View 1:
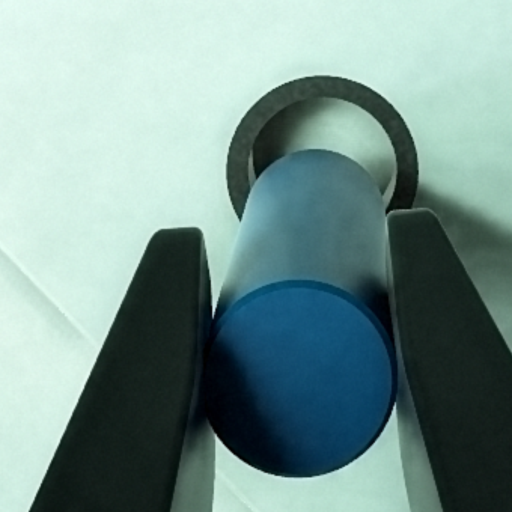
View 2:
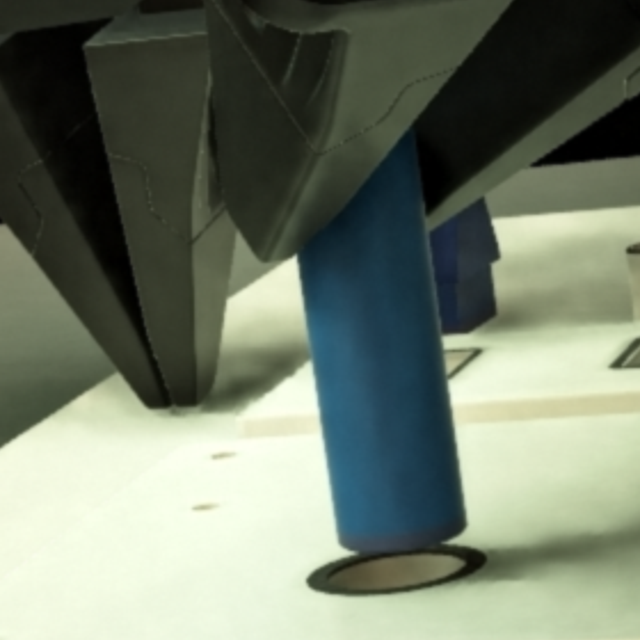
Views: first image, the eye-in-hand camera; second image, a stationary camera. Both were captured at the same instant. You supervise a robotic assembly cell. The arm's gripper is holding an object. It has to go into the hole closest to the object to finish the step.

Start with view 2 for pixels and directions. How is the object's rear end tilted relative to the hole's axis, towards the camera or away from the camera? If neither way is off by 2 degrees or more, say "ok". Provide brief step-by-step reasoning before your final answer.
Leading end at (403, 536)
30 mm back along its center line: (368, 292)
If it were straight, that would be at (369, 292)
The difference has a component of 0.4 px away from the camera
At about 1.49 px/mm, that's 0.4 / 1.49 = 0.3 mm
Its rear end leans asin(0.3 / 30) = 1° that way, so its leading end points towards the camera
=> ok
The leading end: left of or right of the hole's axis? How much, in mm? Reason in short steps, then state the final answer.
Leading end at (403, 536), hole at (396, 569)
Gap along the axis ≈ 4.9 mm
Pushed straight in, it lands at (408, 575)
Its miss has a component of 11.3 px right
Scale that way ≈ 8.3 px/mm
Offset = 11.3 / 8.3 = 1.4 mm
=> 1.4 mm right
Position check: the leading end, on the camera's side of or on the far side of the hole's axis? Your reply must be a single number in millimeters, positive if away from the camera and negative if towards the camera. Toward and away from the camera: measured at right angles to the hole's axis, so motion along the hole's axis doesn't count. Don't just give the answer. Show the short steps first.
View 2: leading end at (403, 536), hole at (396, 569)
View 1: leading end at (315, 218), hole at (322, 171)
Let g be the gap along the axis, d the offset away from view 2's camera, and s the offset to the right in view 2
s ≈ 1.4 mm
In view 2 it looks 3.7 mm out along the axis: 0.97 g + 0.25 d = 3.7
In view 1 it looks 5.2 mm out along the axis: 0.23 g - 0.89 d + 0.38 s = 5.2
Solving: g = 4.8 mm, d = -4.0 mm
=> -4.0
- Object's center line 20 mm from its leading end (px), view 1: (309, 271)
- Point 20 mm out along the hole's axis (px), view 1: (317, 218)
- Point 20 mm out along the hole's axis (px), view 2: (374, 409)
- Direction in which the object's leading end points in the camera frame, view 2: [0.15, 0.97, 0.19]
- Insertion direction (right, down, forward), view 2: [0.14, 0.97, 0.20]
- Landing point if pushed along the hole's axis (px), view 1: (316, 206)
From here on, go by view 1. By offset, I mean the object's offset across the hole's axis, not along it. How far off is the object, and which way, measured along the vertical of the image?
4.1 mm toward the bottom
